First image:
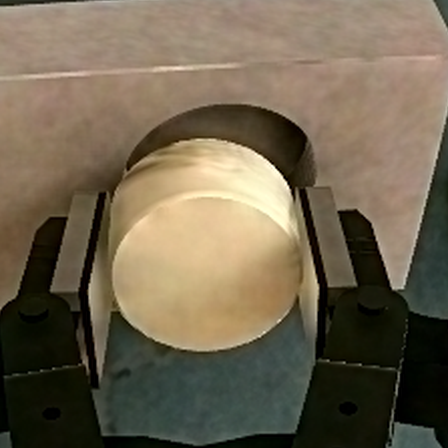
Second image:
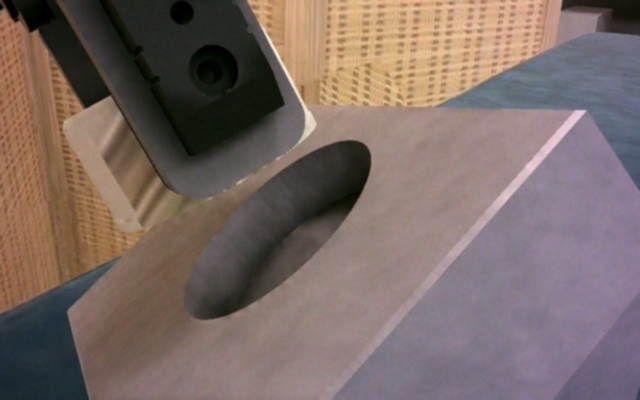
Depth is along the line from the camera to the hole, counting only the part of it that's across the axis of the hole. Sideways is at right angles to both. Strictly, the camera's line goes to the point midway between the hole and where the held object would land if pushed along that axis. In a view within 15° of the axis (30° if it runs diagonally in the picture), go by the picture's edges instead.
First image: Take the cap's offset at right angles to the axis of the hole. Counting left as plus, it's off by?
5.2 mm

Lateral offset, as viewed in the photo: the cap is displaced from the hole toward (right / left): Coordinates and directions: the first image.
Left

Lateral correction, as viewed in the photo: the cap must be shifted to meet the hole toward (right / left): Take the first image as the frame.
Right

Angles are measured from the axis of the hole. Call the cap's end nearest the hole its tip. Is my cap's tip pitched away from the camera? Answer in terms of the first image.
Yes.

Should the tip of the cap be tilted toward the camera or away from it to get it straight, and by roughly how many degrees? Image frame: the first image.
Toward the camera, 15°

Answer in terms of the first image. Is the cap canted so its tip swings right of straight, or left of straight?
Right
